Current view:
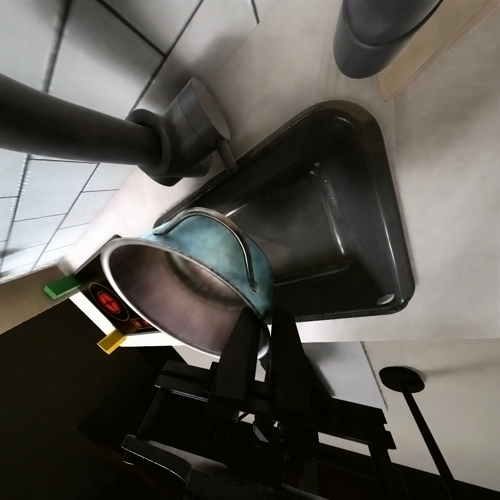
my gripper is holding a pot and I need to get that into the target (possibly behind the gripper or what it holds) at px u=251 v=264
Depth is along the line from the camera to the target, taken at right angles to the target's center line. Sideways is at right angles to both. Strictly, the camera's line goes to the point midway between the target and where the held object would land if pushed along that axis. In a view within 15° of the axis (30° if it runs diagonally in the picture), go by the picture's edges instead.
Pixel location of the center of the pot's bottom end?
(218, 266)
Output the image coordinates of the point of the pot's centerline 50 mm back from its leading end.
(184, 312)
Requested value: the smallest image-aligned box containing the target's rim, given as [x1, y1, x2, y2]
[146, 86, 407, 328]
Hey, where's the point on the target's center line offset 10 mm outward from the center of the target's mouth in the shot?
(248, 269)
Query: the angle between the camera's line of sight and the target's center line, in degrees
36.0°
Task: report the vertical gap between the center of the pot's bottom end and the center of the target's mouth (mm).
22.3 mm
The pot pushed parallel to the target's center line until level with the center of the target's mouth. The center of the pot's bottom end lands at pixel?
(228, 255)
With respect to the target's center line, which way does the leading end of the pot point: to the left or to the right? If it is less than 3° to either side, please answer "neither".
left
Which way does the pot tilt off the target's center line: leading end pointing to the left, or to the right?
left
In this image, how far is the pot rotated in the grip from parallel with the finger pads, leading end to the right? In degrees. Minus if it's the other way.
+7.3
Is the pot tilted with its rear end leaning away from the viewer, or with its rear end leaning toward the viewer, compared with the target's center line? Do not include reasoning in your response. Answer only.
away
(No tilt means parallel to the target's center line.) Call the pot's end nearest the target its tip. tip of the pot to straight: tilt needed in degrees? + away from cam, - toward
+7.4°
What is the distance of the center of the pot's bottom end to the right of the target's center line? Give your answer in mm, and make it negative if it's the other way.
-25.8
